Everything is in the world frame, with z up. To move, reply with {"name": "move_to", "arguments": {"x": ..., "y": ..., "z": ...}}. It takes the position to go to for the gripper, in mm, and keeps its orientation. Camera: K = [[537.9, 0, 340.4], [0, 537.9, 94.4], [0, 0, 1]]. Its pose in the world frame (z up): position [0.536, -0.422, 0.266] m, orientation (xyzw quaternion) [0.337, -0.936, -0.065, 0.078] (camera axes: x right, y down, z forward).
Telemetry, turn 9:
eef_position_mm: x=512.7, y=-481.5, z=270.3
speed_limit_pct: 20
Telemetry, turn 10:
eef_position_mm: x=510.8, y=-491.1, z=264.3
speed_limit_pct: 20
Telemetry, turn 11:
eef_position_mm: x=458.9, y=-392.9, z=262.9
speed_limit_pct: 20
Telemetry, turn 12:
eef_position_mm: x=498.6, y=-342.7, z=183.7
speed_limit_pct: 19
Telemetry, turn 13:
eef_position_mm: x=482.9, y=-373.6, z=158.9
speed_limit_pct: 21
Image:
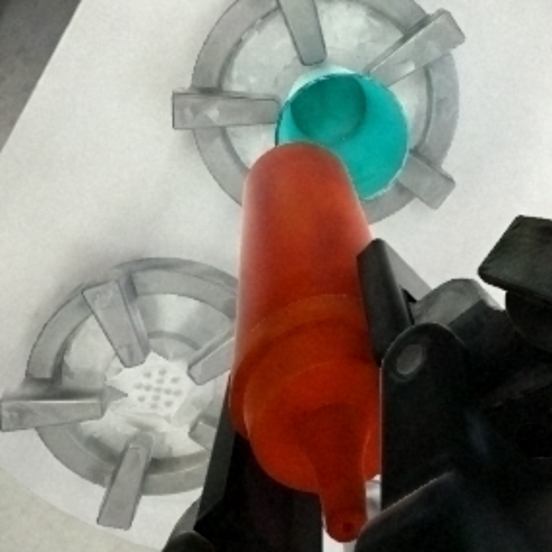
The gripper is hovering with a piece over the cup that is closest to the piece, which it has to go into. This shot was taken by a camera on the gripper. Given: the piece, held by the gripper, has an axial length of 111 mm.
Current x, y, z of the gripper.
x=482.9, y=-373.6, z=158.9

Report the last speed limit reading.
21%
